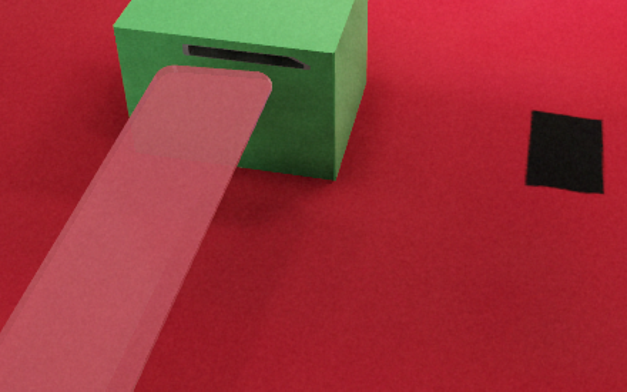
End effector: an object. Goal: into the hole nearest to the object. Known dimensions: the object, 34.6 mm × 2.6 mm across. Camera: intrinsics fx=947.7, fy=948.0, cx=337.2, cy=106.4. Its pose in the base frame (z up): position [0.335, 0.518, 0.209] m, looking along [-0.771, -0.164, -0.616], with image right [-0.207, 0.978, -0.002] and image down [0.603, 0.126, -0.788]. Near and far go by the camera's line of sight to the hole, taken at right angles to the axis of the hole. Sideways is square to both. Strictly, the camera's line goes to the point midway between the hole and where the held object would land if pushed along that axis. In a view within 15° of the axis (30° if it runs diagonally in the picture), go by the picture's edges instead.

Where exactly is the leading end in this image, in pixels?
(218, 72)
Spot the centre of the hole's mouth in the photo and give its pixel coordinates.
(245, 56)
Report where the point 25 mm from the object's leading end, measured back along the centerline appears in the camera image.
(186, 132)
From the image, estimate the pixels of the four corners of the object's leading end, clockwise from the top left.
(165, 64), (268, 72), (270, 79), (167, 71)
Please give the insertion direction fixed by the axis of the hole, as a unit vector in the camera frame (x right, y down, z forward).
[0.21, -0.60, 0.77]
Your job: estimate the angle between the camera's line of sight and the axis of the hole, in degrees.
39
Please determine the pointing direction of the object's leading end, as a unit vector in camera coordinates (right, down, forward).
[0.25, -0.67, 0.70]
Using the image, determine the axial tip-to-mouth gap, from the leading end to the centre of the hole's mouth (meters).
0.0139
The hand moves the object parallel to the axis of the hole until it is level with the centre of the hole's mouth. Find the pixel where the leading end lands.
(232, 45)
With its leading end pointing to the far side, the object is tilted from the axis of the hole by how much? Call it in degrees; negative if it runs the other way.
-6
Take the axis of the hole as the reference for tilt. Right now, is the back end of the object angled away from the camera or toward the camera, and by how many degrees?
Away from the camera, 6 degrees
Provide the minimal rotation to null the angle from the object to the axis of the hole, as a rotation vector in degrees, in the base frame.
[0, -5, 3]
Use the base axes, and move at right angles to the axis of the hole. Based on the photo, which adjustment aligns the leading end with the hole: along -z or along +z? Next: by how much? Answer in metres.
0.0037 m -z
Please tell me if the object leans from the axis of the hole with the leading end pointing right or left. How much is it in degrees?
0°
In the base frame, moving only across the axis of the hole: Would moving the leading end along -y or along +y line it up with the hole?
+y
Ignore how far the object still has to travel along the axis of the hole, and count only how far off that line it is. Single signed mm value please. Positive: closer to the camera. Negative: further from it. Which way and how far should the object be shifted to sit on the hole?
-1.7
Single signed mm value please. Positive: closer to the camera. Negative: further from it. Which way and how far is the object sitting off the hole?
1.7
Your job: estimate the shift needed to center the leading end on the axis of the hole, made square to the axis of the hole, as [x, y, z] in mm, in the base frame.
[0.0, 3.8, -3.7]
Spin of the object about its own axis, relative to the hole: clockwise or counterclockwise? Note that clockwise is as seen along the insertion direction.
Counterclockwise
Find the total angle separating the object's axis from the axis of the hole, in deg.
6
